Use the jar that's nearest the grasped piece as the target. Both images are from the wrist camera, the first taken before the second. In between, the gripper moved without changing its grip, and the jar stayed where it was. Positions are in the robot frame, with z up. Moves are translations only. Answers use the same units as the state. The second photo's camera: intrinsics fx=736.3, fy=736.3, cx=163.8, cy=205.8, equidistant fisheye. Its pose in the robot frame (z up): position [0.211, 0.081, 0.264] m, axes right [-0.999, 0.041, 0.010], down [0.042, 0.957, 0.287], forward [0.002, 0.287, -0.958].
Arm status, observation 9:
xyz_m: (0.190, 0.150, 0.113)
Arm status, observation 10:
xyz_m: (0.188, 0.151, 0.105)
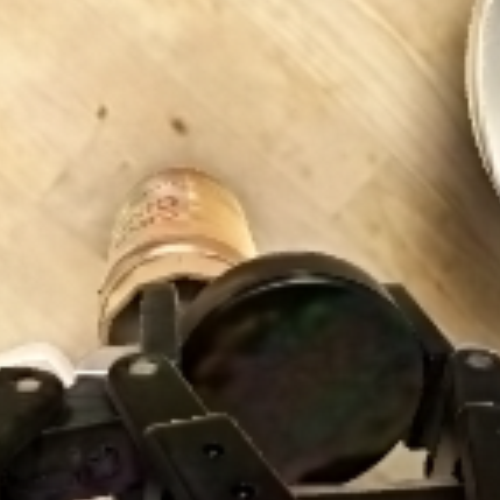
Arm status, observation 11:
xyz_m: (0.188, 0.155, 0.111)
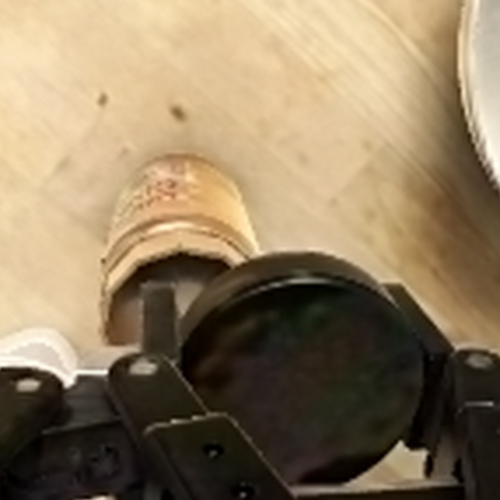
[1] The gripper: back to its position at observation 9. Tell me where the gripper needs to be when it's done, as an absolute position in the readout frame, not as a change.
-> (0.190, 0.150, 0.113)
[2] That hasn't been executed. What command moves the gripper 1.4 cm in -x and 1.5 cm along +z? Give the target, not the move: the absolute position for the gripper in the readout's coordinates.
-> (0.174, 0.155, 0.126)
